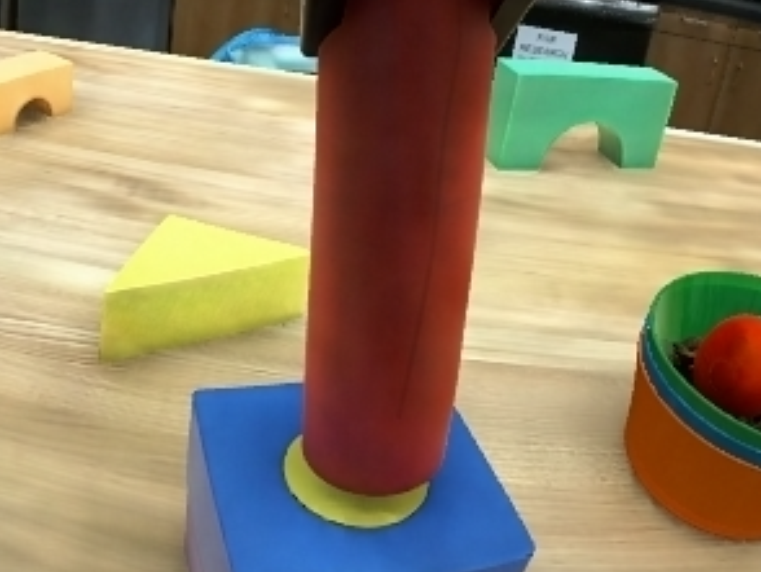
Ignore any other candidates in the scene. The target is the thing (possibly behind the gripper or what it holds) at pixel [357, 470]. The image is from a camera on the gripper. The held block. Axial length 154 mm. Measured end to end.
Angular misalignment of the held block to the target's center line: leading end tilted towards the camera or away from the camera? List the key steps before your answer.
If it were straight, the held block would be seen about 45° from end-on
It's seen about 48° from end-on
Its back end leans 48 - 45 = 3° away from the camera, so its leading end points towards the camera
Answer: Towards

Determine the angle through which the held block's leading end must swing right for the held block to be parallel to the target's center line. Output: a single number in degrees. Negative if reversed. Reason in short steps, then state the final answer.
Leading end at [373, 448]
50 mm back along its center line: [390, 287]
If it were straight, that would be at [413, 295]
The difference has a component of 24.0 px left
At about 4.38 px/mm, that's 24.0 / 4.38 = 5.5 mm
Its back end leans asin(5.5 / 50) = 6° that way, so its leading end points right
Answer: -6

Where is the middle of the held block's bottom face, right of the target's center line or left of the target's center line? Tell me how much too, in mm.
Right, 2.4 mm

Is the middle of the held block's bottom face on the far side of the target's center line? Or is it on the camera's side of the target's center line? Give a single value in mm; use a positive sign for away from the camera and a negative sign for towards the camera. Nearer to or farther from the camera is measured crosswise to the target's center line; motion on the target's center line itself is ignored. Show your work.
Leading end at [373, 448], target at [357, 470]
Gap along the axis ≈ 5.5 mm
Pushed straight on, it lands at [369, 462]
Its miss has a component of 10.6 px away from the camera
Scale that way ≈ 2.67 px/mm
Offset = 10.6 / 2.67 = 4.0 mm
Answer: 4.0
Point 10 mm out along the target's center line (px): [364, 445]
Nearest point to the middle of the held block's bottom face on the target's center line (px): [361, 456]
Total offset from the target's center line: 4.6 mm
